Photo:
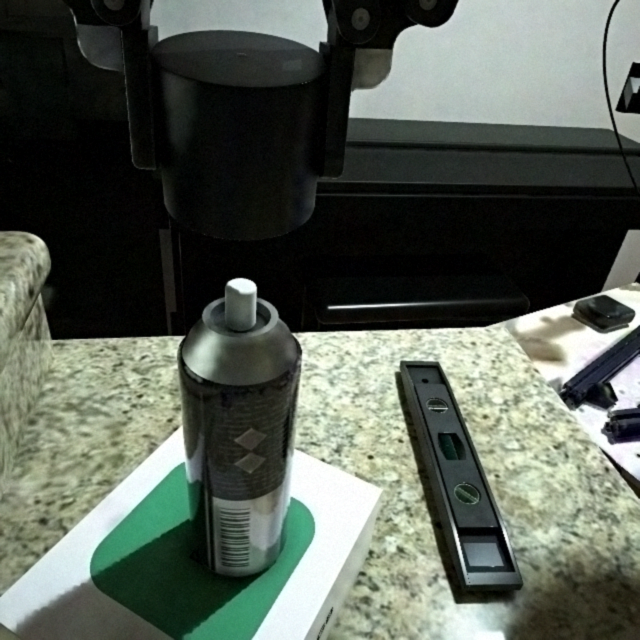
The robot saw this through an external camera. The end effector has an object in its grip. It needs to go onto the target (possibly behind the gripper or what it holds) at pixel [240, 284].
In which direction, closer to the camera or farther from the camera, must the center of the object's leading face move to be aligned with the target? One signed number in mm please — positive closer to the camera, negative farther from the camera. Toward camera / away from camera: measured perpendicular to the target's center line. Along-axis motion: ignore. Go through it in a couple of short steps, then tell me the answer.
Bottom at [240, 198], target at [240, 284]
Gap along the axis ≈ 34.5 mm
Pushed straight on, it lands at [240, 284]
Its miss has a component of 0.5 px farther from the camera
Scale that way ≈ 1.34 px/mm
Offset = 0.5 / 1.34 = 0.4 mm
=> 0.4

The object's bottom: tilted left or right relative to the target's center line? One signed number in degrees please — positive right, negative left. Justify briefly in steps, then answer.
Bottom at [240, 198]
30 mm back along its center line: [240, 112]
If it were straight, that would be at [241, 108]
The difference has a component of 0.2 px left
At about 3.23 px/mm, that's 0.2 / 3.23 = 0.1 mm
Its top leans asin(0.1 / 30) = 0° that way
=> 0

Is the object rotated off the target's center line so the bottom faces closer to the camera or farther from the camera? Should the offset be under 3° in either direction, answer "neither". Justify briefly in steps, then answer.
If it were straight, the object would be seen about 68° from end-on
It's seen about 60° from end-on
Its top leans 68 - 60 = 8° closer to the camera, so its bottom points farther from the camera
=> Farther
